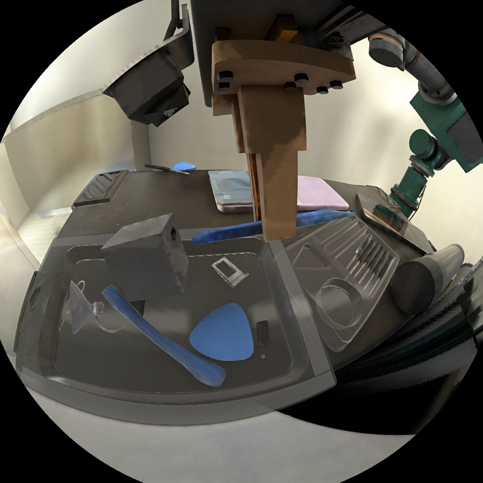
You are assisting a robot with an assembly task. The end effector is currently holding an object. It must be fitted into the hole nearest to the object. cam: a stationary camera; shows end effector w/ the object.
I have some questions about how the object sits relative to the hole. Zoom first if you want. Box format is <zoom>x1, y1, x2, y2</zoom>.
<zoom>150, 190, 260, 300</zoom>
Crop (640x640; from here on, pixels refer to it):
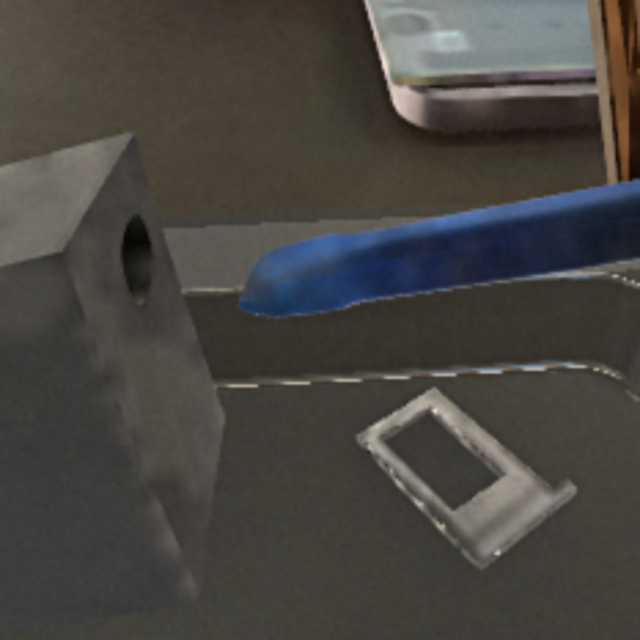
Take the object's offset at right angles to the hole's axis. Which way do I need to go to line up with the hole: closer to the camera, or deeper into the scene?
Closer to the camera.
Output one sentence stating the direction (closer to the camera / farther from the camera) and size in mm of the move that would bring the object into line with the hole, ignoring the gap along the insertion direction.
Move it 3 mm closer to the camera.
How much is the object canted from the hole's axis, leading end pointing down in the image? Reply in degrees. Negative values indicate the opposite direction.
-1
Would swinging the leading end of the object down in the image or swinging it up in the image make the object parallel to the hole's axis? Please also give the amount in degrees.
Down, 1°
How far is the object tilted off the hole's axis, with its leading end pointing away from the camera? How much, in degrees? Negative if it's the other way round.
0
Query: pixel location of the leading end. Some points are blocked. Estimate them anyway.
(242, 287)
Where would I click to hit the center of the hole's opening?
(138, 257)
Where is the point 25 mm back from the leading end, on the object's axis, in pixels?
(558, 227)
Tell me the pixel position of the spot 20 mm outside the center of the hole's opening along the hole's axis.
(392, 200)
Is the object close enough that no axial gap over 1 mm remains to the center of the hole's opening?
No
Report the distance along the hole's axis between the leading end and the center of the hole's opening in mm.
7 mm
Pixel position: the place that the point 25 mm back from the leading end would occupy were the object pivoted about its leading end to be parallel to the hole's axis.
(556, 219)
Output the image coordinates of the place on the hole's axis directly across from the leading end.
(225, 237)
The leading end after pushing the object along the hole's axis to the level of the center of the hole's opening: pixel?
(158, 306)
